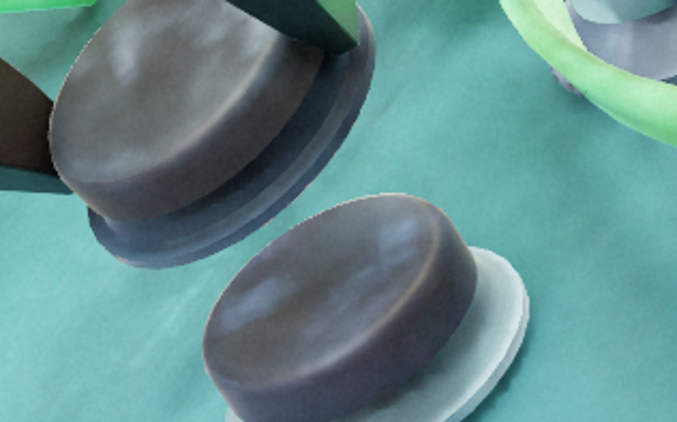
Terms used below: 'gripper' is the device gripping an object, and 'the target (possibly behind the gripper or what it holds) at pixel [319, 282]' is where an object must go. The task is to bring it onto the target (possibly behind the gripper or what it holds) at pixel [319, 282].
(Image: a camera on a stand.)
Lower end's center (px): [235, 132]
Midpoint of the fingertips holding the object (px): [206, 108]
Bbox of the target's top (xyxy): [200, 187, 440, 377]
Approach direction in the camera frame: [0.49, 0.72, 0.50]
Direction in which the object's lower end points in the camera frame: [0.59, 0.59, 0.55]
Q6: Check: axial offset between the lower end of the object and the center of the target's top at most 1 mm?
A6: No
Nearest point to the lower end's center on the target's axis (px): [230, 149]
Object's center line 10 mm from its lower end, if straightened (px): [204, 85]
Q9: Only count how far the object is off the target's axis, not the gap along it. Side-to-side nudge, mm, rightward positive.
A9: -2.2 mm
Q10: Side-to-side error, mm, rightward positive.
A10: 2.2 mm
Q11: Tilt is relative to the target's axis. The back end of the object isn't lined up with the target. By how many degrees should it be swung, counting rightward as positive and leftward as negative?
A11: +8.9°
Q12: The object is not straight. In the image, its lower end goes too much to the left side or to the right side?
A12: right
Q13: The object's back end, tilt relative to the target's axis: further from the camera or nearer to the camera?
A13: Nearer
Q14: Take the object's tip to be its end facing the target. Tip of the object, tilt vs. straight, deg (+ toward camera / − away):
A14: -4.3°
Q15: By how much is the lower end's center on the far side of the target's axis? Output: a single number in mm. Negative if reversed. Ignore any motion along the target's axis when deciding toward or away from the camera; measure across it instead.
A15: 3.9
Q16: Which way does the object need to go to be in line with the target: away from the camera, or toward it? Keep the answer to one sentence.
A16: It needs to go toward the camera.
